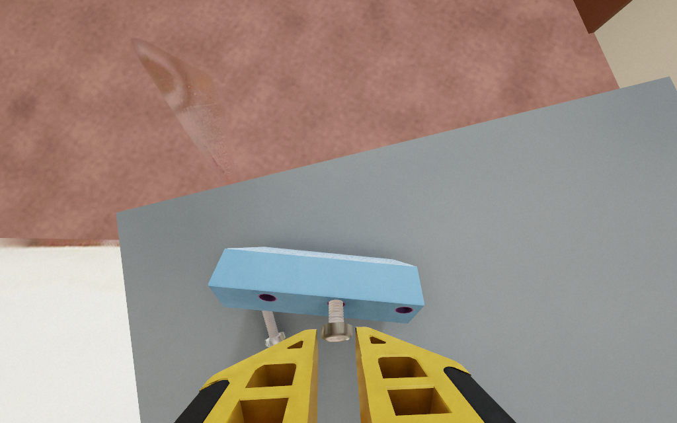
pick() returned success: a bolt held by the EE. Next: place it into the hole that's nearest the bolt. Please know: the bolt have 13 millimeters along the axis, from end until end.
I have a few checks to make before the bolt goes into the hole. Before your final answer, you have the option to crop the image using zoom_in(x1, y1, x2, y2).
zoom_in(280, 250, 380, 350)
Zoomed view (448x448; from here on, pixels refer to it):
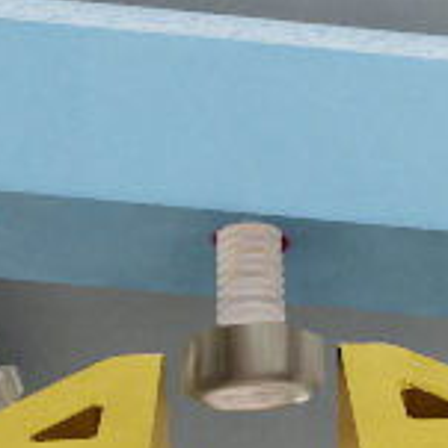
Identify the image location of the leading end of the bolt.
[248, 235]
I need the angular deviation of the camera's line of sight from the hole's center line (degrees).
68.5
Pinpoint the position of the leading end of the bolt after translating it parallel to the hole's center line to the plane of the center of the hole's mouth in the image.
[249, 230]
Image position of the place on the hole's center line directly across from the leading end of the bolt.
[250, 246]
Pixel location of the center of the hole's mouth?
[250, 241]
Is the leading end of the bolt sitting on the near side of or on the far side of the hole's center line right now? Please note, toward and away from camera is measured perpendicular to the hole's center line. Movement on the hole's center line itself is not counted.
near side
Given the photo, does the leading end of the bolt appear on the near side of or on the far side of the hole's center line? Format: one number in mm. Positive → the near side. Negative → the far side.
+2
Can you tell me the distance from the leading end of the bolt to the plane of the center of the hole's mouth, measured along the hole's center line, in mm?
0
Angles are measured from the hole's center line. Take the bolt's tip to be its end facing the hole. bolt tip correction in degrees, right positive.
5.3
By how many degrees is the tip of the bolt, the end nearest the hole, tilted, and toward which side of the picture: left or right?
5.3° to the left
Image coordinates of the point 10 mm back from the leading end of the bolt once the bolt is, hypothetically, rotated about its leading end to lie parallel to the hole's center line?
[240, 355]
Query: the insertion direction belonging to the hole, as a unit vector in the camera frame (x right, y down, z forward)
[0.06, -0.72, 0.69]
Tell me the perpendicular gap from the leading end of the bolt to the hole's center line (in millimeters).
2
